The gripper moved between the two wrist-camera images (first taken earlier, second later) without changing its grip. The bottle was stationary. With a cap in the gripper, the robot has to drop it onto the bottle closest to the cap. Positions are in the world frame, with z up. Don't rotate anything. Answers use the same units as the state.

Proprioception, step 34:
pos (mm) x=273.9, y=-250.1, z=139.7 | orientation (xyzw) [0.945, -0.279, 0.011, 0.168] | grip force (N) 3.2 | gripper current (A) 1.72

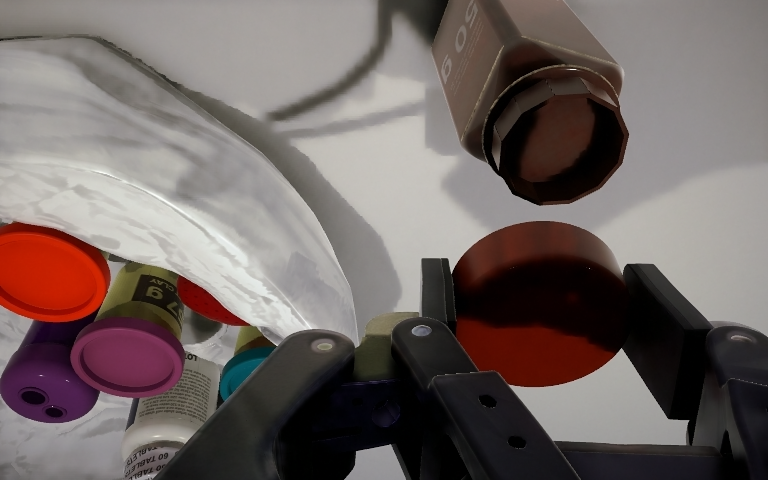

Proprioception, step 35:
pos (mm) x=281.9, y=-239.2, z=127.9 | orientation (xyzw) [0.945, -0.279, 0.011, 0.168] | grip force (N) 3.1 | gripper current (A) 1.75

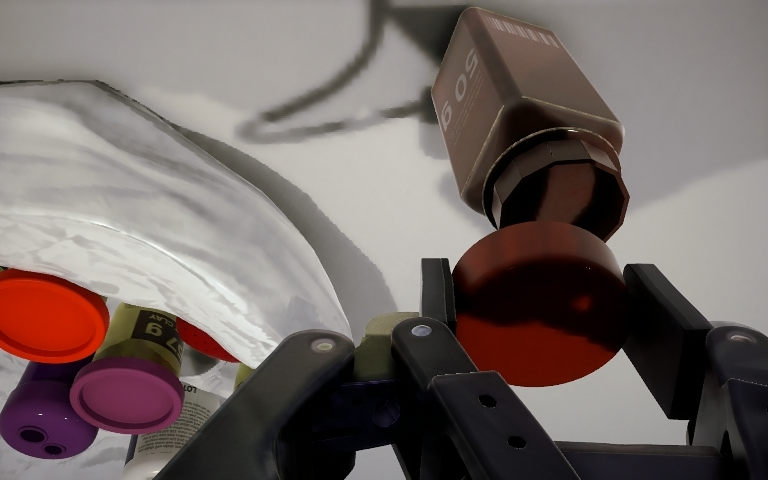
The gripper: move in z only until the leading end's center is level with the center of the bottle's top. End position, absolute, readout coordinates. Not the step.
x=281.9, y=-239.2, z=101.6
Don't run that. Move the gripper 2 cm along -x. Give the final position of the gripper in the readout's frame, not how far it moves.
x=261.9, y=-239.2, z=127.9
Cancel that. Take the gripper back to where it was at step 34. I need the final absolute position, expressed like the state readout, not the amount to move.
x=273.9, y=-250.1, z=139.7
